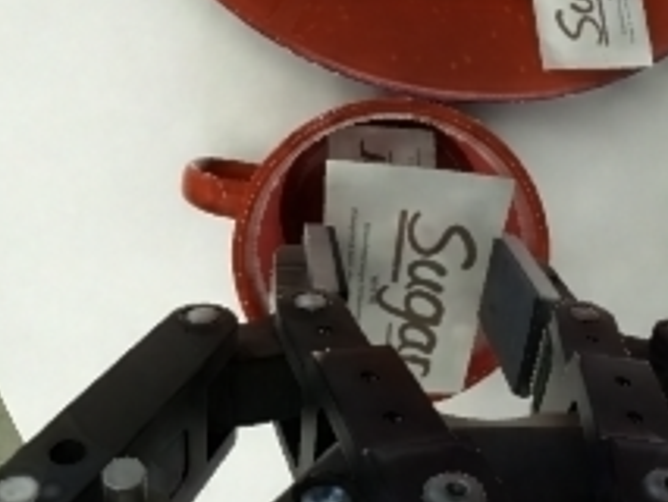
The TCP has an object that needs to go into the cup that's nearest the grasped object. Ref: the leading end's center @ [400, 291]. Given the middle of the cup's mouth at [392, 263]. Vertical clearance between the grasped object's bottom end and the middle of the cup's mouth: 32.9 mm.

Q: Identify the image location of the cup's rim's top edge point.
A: [399, 111]

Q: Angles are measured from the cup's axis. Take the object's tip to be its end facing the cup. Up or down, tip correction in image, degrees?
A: Down 15°

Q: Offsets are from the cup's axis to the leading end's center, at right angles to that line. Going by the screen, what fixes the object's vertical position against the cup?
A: Bring it lower

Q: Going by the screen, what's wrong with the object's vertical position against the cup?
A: It's high

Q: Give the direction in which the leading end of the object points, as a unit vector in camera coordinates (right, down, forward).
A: [0.12, -0.55, 0.83]

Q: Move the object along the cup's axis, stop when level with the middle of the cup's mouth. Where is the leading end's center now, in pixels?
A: [393, 256]

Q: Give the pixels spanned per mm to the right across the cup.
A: 3.6
